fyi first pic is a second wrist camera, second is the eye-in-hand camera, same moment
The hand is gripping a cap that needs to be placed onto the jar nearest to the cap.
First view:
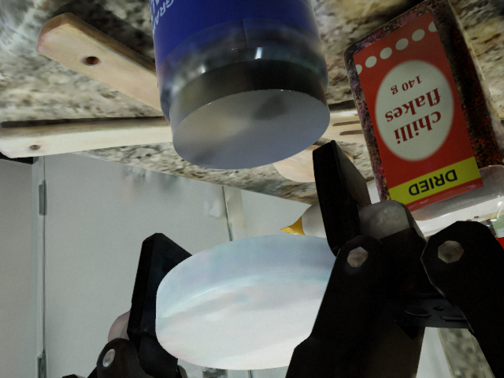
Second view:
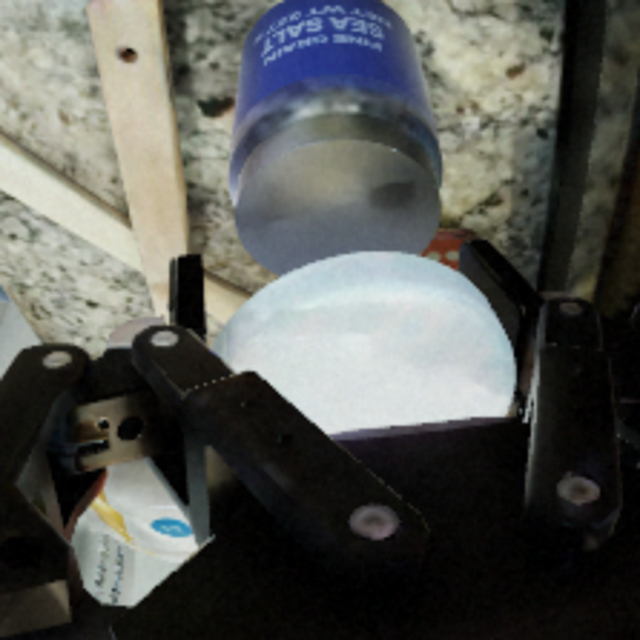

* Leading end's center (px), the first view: (267, 295)
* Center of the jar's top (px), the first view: (252, 136)
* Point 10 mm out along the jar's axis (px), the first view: (256, 161)
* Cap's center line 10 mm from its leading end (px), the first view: (270, 326)
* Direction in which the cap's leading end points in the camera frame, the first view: [-0.08, -0.77, 0.64]
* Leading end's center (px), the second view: (354, 383)
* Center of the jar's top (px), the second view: (338, 222)
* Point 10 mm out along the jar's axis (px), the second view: (340, 248)
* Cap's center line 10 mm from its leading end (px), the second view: (364, 414)
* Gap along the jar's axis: 58 mm
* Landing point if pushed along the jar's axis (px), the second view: (342, 197)
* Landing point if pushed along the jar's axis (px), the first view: (238, 127)
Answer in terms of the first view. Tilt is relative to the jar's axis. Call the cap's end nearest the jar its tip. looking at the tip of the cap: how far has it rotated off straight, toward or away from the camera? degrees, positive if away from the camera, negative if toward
+19°
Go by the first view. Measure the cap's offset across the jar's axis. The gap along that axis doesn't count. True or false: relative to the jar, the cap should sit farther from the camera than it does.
True
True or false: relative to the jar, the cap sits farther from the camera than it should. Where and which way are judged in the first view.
False
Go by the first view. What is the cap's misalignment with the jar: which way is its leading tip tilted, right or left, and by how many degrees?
Right, 3 degrees
